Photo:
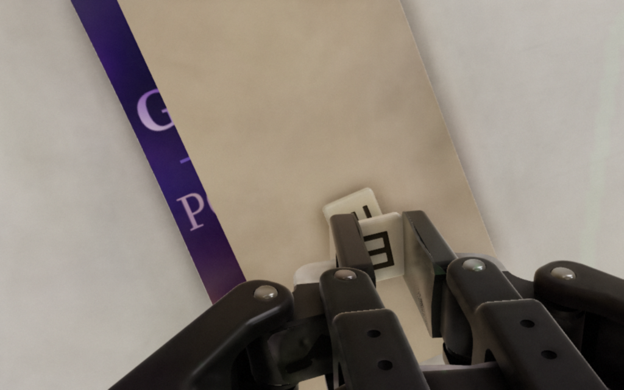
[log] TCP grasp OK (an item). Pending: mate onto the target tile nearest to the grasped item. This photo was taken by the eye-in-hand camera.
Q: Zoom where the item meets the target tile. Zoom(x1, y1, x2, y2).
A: zoom(300, 170, 460, 330)
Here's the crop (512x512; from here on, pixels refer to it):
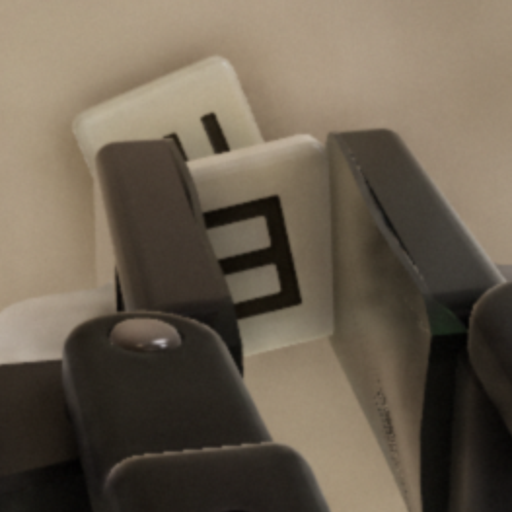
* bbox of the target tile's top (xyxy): [69, 53, 293, 278]
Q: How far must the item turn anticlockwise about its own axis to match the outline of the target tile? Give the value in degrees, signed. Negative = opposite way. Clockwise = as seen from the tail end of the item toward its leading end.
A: +10
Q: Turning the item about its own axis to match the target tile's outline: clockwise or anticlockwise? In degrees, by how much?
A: 10° anticlockwise
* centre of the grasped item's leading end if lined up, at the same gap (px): [217, 215]
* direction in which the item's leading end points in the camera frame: [-0.06, -0.13, 0.99]
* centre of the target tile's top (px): [182, 166]
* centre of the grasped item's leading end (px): [240, 246]
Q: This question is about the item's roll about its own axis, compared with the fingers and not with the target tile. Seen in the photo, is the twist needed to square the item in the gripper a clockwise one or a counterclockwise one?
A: It's a clockwise twist.
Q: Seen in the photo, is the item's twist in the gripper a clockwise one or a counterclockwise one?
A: It's a counterclockwise twist.
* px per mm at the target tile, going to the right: 8.9
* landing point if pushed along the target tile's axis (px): [202, 194]
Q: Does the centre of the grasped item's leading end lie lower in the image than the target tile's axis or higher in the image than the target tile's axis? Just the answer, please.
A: lower
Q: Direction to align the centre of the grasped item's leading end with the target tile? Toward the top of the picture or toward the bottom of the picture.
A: up
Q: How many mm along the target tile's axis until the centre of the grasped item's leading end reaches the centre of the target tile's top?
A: Hard to tell when looking along the axis: roughly 9 to 31 mm. A look from the side would settle it.
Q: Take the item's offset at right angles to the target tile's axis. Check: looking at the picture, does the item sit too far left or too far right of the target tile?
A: Too far right
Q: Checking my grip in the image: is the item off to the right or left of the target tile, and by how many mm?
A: Right, 2.4 mm
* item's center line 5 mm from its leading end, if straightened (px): [249, 258]
